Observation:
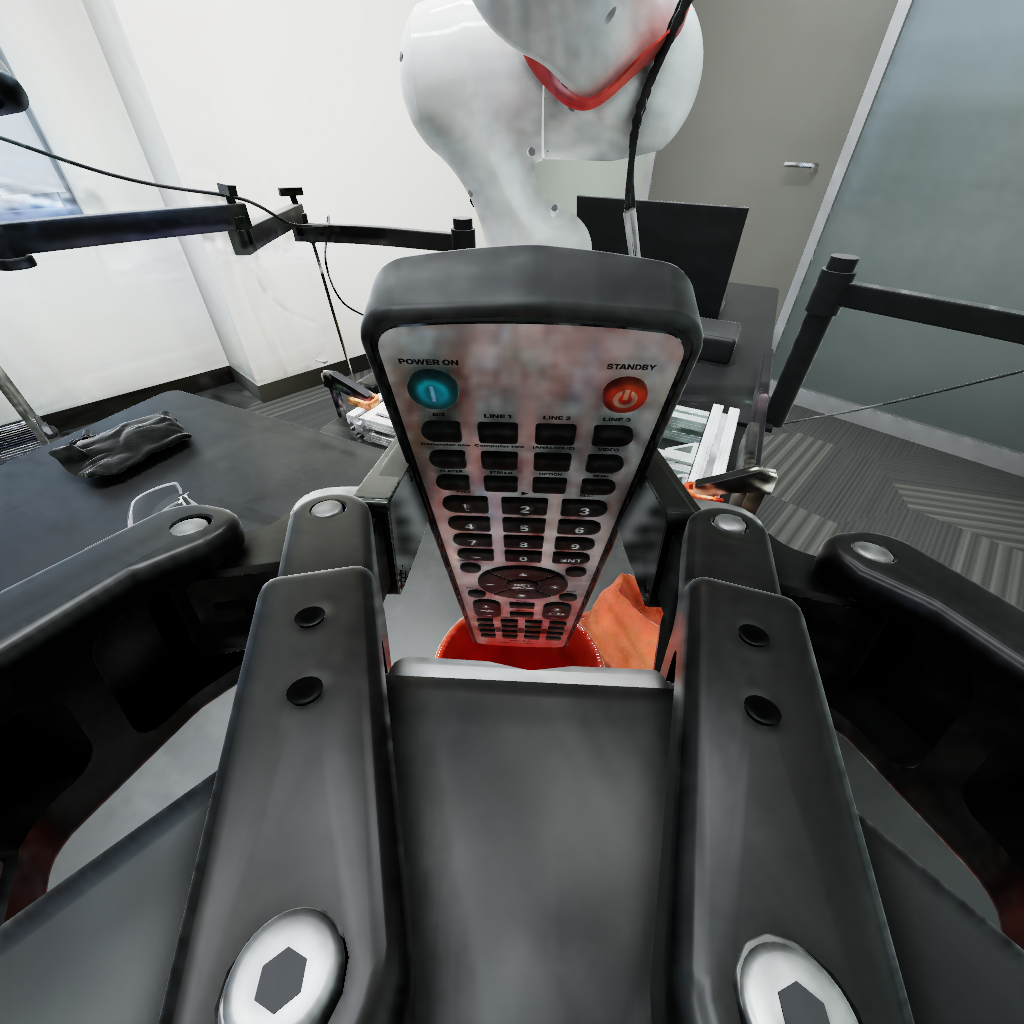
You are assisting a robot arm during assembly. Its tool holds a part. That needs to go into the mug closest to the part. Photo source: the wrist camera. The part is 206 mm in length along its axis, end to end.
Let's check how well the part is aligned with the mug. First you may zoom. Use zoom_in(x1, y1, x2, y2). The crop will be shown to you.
zoom_in(150, 210, 740, 800)
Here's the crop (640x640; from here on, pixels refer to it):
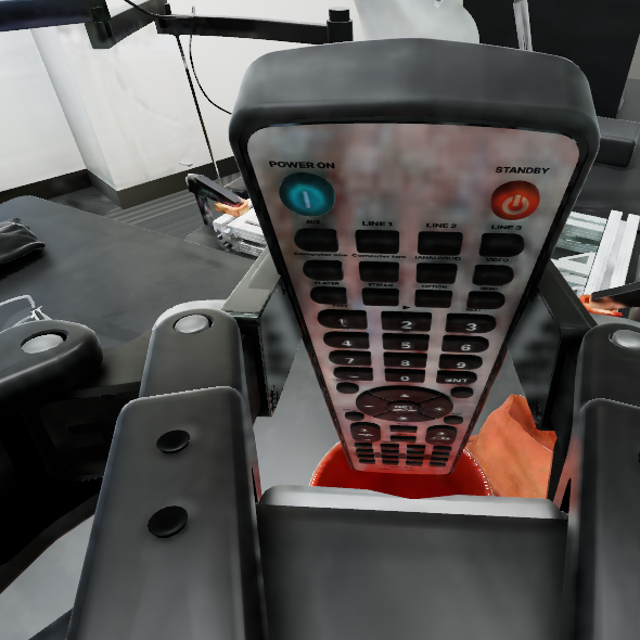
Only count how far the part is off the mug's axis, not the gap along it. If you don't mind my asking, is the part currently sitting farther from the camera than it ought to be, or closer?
farther
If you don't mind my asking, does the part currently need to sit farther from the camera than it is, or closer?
closer
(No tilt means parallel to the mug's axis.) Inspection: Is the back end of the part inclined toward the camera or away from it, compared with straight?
The back end is inclined 19.8° toward the camera.
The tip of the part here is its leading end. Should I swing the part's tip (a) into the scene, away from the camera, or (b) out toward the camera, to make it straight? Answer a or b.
b
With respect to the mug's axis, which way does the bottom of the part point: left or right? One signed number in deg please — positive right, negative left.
+0.3
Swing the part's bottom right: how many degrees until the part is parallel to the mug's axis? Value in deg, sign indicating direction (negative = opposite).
-0.3
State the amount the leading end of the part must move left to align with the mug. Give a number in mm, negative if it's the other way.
0
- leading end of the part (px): (402, 455)
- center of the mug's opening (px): (400, 496)
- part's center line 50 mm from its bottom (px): (403, 424)
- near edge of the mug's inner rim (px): (395, 588)
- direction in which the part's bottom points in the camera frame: [0.01, 0.48, 0.88]
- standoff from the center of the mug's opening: 7 mm
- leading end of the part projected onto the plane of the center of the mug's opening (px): (401, 463)
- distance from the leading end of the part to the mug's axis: 18 mm
